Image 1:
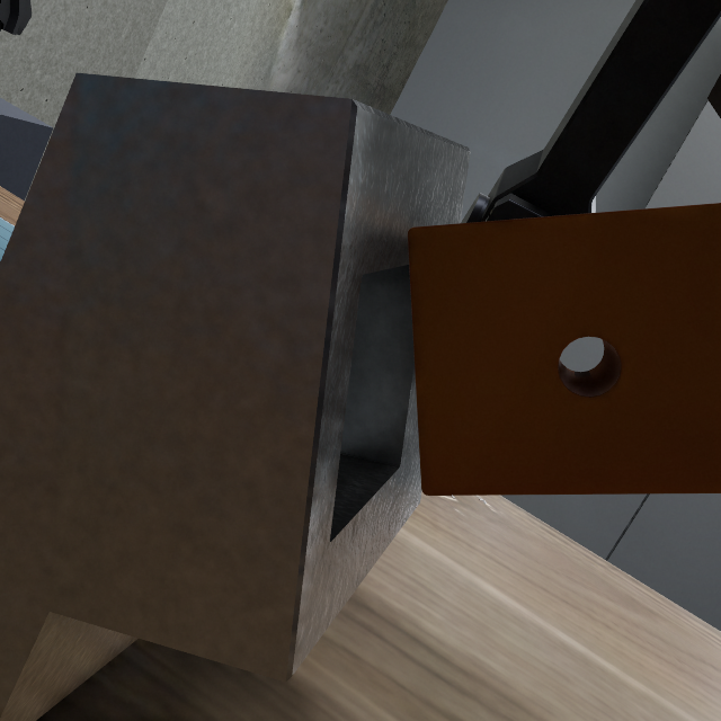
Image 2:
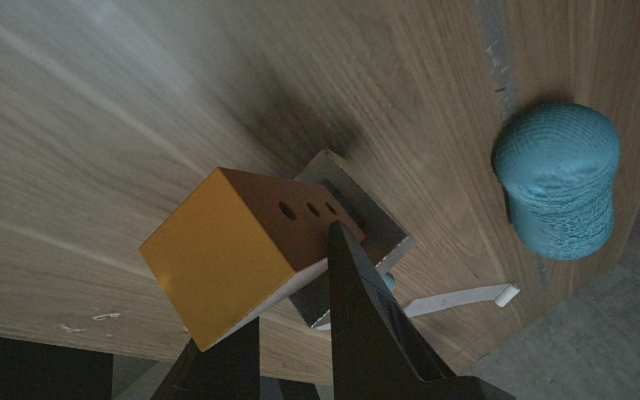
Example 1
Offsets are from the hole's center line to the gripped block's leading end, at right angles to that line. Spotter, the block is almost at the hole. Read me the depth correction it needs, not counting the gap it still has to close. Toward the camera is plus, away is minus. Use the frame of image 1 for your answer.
+2 mm
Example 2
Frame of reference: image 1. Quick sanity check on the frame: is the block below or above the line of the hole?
Above
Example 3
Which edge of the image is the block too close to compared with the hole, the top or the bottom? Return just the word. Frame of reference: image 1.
top
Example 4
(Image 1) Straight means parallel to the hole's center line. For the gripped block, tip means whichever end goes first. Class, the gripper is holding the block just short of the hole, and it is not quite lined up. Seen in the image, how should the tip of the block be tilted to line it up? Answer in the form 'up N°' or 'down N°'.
up 12.6°
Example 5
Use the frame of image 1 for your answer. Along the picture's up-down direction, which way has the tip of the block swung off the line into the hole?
Downward
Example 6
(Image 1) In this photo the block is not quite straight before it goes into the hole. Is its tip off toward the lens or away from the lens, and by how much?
Toward the lens, 2.6°
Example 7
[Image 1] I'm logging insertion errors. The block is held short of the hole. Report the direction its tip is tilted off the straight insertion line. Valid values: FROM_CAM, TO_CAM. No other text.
TO_CAM
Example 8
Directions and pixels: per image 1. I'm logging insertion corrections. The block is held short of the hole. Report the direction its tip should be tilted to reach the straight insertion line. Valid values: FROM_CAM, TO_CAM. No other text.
FROM_CAM
